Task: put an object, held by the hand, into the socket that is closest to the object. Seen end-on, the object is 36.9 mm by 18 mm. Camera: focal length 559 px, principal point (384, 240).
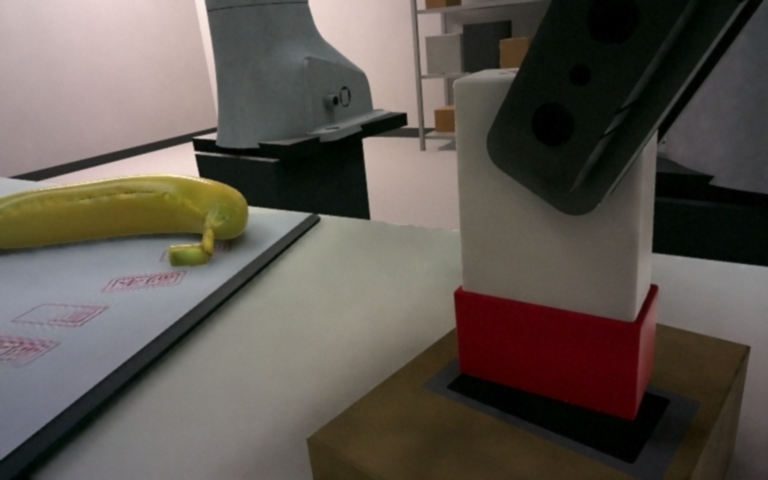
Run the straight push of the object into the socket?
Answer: Not yet. Roll the object 7 degrees clockwise, as seen from its top. Then slide it straight in.
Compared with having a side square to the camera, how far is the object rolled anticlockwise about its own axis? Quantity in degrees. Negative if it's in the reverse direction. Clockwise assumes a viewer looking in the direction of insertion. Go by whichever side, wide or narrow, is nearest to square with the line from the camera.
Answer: -18
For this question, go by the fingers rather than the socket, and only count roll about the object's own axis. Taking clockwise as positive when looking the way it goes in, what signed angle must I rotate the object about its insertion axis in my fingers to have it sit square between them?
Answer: 5°
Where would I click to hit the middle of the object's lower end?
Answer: (552, 371)
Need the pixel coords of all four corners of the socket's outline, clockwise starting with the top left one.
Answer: (444, 387), (496, 343), (671, 400), (633, 465)
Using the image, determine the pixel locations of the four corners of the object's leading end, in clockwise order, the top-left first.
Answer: (491, 333), (652, 370), (634, 422), (458, 373)
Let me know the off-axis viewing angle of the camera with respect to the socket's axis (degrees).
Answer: 54
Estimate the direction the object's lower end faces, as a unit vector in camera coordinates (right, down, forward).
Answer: [0.11, 0.92, 0.37]
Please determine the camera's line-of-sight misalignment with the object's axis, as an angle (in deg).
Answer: 54
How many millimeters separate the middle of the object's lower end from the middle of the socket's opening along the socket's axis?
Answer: 5.5 mm
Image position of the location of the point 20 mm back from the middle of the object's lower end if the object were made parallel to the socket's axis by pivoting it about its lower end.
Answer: (554, 289)
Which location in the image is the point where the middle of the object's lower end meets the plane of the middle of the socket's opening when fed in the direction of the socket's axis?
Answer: (552, 393)
